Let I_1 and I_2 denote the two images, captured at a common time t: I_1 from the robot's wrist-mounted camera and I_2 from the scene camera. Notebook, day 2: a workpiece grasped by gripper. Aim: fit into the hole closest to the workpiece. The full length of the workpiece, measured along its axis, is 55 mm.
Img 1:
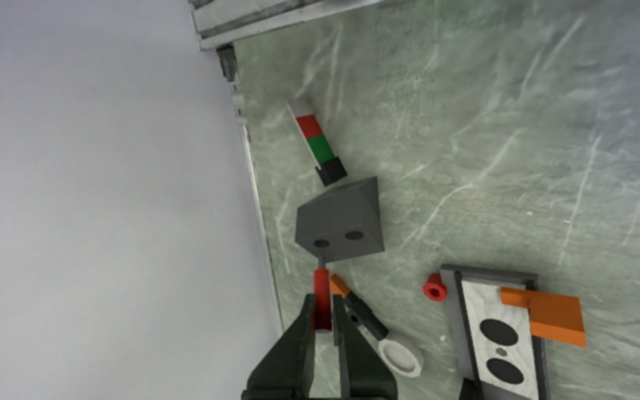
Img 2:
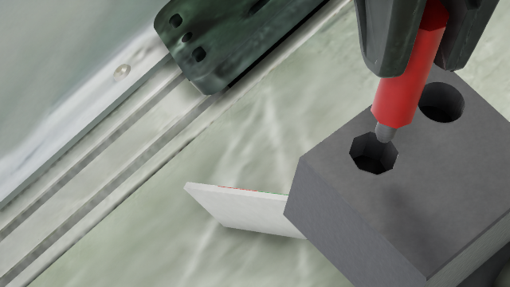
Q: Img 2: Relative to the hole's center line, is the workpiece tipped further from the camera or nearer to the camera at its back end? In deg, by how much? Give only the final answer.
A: Further, 4 deg
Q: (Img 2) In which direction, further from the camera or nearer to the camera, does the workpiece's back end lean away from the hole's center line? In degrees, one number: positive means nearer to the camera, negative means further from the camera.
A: -4
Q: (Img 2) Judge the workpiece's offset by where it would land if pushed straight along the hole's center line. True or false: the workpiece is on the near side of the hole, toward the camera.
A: True
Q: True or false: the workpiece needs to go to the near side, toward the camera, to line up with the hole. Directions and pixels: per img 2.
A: False
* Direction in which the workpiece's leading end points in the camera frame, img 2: [-0.13, 0.59, 0.80]
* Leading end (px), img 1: (321, 256)
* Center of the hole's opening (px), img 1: (321, 243)
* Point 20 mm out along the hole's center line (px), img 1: (321, 267)
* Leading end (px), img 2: (383, 138)
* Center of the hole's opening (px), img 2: (373, 153)
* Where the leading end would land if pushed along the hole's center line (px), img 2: (376, 157)
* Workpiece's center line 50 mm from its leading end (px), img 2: (421, 25)
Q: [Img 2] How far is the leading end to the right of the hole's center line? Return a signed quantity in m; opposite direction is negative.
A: +0.0010
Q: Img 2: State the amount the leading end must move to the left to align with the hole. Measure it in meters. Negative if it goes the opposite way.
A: +0.0010
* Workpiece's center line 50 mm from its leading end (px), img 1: (322, 323)
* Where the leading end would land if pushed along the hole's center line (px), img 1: (321, 244)
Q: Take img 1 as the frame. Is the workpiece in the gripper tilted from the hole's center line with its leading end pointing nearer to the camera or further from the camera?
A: Further
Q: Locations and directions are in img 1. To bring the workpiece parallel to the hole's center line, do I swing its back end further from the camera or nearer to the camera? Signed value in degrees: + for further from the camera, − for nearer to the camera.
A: +4
